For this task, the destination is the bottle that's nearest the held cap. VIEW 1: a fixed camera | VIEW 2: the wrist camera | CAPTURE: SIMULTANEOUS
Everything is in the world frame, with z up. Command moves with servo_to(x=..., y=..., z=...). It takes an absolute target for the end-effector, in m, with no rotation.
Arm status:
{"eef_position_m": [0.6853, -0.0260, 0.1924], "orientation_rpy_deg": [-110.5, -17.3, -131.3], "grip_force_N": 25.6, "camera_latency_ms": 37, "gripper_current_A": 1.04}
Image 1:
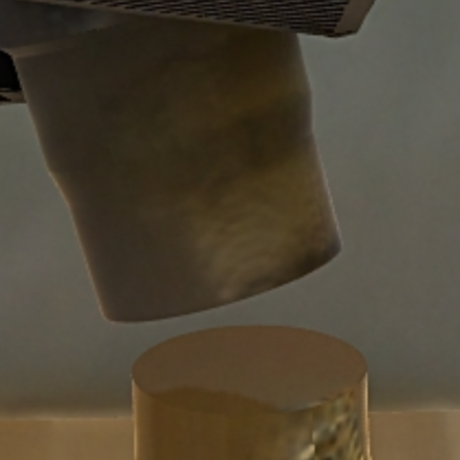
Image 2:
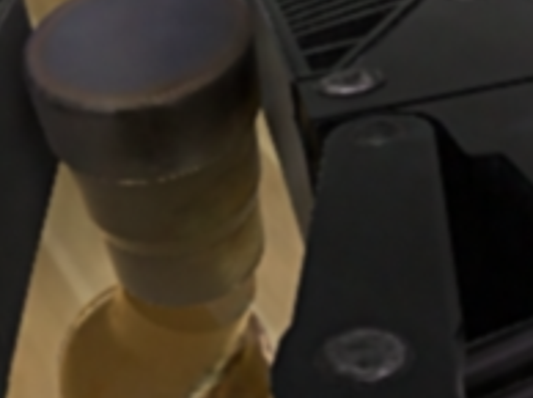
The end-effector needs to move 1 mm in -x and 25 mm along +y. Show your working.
Now at [0.6853, -0.0260, 0.1924]
Move by [-0.0010, 0.0250, 0.0000]
x: 0.6853 - 0.0010 = 0.6843
y: -0.0260 + 0.0250 = -0.0010
z: 0.1924 + 0.0000 = 0.1924
Final answer: servo_to(x=0.6843, y=-0.0010, z=0.1924)
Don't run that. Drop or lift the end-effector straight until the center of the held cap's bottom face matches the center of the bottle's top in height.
servo_to(x=0.6853, y=-0.0260, z=0.1821)
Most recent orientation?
[-110.5, -17.3, -131.3]
